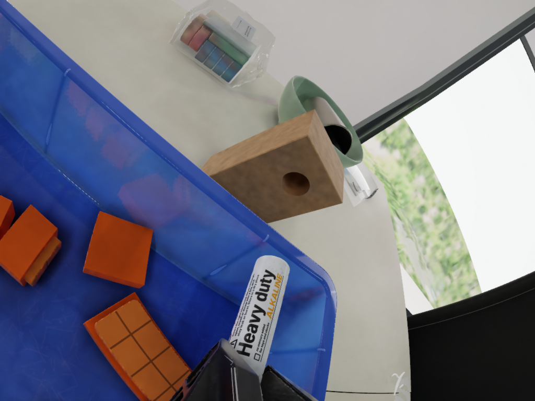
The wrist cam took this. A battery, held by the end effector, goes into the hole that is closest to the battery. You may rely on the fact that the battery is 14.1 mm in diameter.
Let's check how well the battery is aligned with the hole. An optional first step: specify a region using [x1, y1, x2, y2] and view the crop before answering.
[150, 91, 460, 401]
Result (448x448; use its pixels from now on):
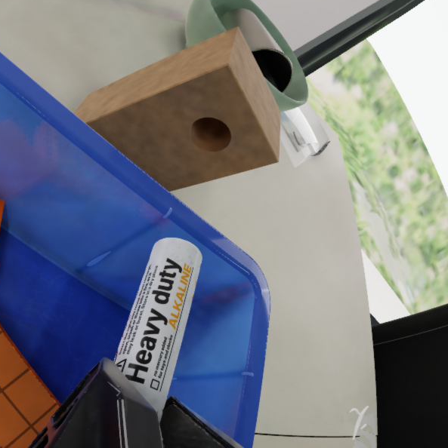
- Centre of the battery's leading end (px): (178, 251)
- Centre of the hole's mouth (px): (210, 135)
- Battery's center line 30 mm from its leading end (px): (149, 348)
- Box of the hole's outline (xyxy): [189, 117, 231, 151]
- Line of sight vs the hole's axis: 37.2°
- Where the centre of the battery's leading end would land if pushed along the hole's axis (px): (213, 126)
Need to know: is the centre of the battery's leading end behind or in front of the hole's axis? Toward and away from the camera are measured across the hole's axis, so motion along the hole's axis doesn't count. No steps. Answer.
In front
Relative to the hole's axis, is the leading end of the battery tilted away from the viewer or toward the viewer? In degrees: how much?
Toward, 0.2°
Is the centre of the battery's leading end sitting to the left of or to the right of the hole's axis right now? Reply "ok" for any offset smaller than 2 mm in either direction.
ok
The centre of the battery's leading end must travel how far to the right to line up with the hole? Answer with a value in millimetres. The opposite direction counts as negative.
-0.5
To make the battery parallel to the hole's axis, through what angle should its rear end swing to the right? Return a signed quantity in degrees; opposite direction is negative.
-0.3
